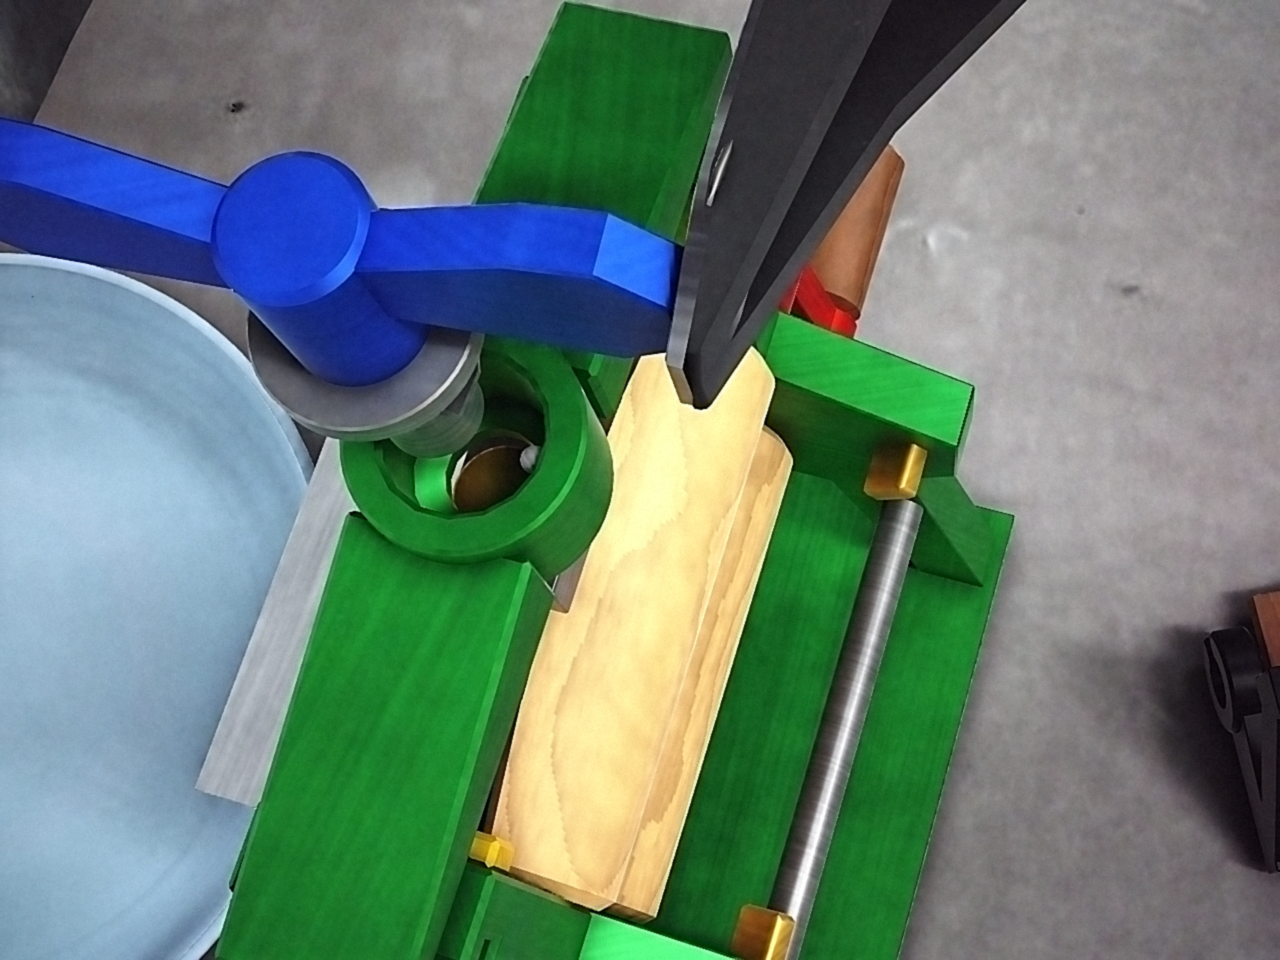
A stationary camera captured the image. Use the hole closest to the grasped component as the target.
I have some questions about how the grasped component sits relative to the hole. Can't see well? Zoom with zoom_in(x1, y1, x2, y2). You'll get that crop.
zoom_in(250, 260, 620, 630)
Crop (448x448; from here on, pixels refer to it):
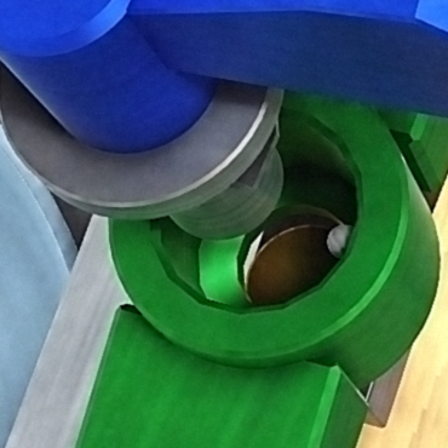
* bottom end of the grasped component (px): (226, 185)
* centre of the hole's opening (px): (256, 208)
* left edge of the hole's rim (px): (155, 213)
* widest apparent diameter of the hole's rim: 209 px
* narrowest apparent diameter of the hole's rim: 187 px
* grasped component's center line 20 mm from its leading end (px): (168, 112)
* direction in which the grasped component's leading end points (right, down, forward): [0.14, 0.28, 0.95]
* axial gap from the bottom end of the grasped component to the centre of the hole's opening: 2.5 mm
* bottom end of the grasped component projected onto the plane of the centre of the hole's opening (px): (232, 194)
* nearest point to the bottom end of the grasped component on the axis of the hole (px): (249, 199)
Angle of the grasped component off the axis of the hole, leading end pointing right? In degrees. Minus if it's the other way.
-0.6
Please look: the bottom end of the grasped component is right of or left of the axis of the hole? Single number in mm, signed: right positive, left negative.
-2.4
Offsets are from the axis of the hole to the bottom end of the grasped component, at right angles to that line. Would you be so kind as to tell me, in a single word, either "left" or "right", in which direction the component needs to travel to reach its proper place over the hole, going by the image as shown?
right
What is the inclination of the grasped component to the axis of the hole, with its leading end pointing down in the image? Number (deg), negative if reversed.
-1.2
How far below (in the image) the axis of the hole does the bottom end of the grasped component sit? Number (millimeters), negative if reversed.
-1.6
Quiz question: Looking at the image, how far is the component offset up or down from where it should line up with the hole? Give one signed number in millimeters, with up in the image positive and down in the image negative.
+1.6 mm
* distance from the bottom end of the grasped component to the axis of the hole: 2.9 mm
